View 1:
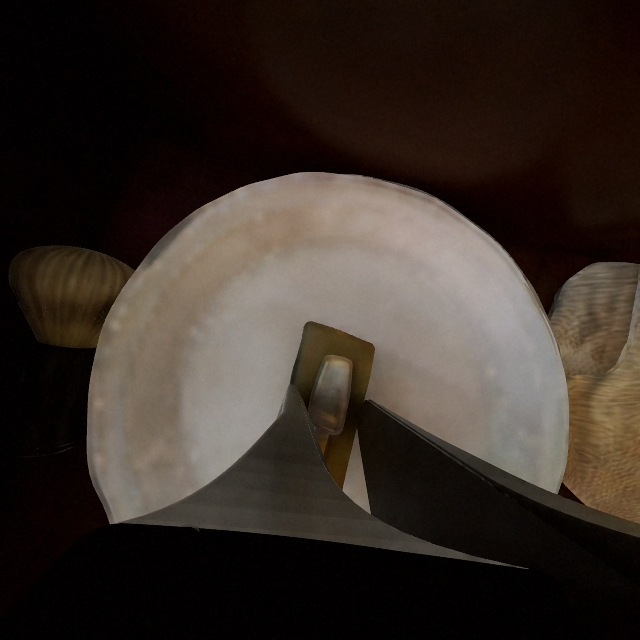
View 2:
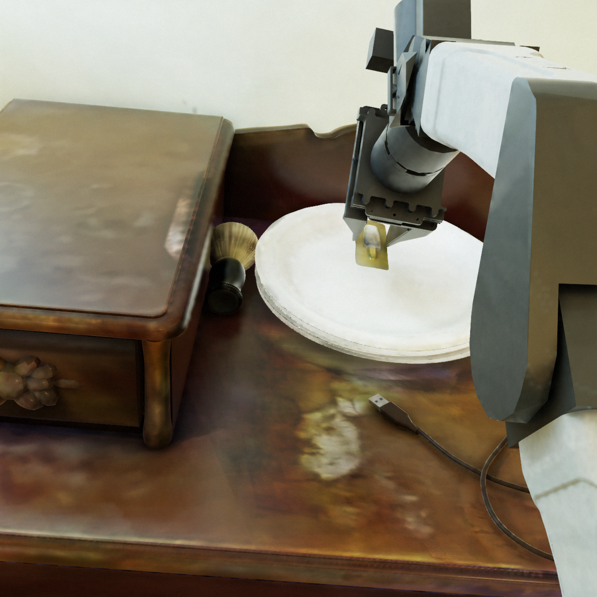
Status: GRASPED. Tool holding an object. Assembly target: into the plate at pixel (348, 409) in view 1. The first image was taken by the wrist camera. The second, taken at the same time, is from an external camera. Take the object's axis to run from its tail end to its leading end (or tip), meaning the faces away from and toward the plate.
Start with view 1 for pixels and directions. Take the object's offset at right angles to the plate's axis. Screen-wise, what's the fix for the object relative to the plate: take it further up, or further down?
Take it further down on the screen.
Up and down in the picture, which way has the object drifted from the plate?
Up
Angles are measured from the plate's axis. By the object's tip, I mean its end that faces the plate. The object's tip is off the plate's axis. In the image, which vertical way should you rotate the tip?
Down
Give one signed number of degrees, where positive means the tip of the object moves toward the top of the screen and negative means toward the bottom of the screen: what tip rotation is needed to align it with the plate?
-10
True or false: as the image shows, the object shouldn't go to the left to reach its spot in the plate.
True
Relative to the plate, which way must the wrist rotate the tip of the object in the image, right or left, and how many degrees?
Right, 5 degrees
